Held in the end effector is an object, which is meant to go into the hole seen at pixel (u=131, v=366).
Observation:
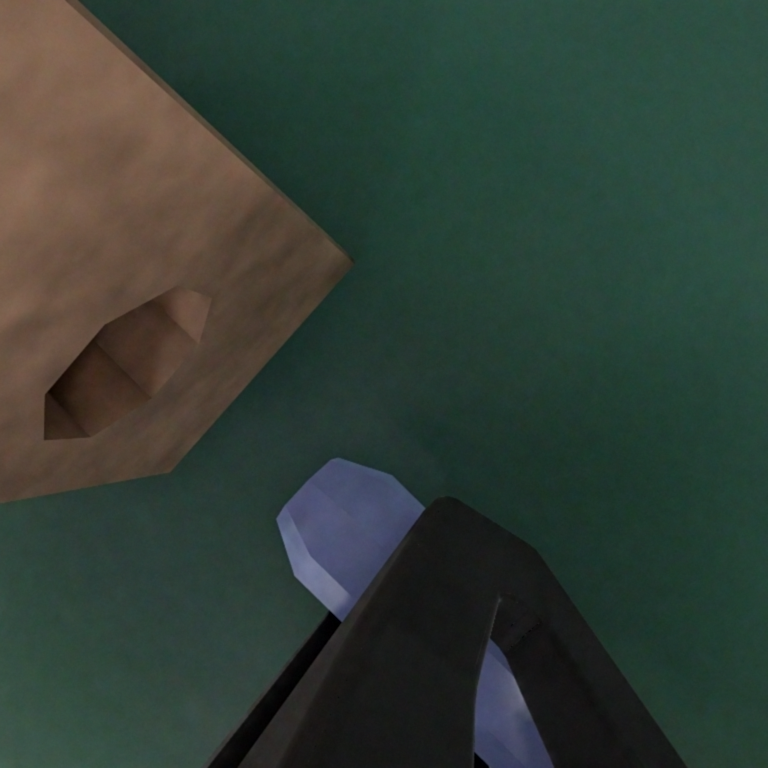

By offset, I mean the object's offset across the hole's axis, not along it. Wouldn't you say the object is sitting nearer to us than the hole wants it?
No
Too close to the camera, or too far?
Too far.
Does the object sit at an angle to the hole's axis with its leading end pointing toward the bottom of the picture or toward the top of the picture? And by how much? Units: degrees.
0 degrees
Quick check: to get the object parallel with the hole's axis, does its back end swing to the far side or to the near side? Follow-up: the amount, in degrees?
Near side, 1 degree
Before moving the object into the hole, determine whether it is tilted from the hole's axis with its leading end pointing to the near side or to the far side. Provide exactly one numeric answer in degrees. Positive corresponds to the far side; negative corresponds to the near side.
-1
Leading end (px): (307, 487)
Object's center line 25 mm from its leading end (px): (466, 643)
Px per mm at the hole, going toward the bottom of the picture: 11.8
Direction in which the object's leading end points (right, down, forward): [-0.72, -0.68, 0.13]
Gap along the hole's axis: 15 mm
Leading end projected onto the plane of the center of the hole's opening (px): (216, 398)
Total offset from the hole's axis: 25 mm
